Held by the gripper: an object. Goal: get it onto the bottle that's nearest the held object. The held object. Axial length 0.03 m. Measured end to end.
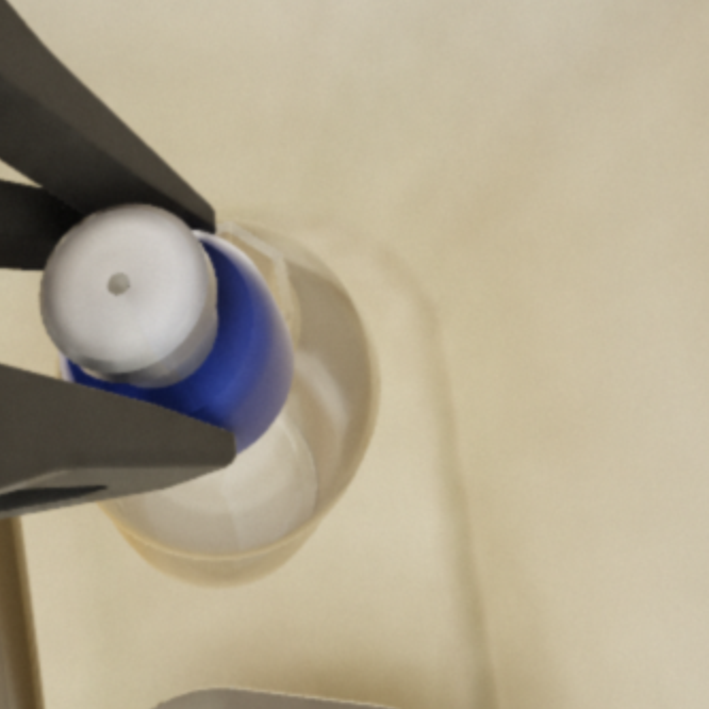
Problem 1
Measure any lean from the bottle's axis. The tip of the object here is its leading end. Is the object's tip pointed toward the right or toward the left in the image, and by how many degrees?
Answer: Toward the right, 13°
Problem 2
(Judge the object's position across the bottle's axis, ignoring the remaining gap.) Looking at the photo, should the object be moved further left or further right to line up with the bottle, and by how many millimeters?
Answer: Further right, 3.4 mm
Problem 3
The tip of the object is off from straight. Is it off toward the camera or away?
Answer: toward
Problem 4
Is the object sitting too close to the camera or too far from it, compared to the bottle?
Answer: Too close
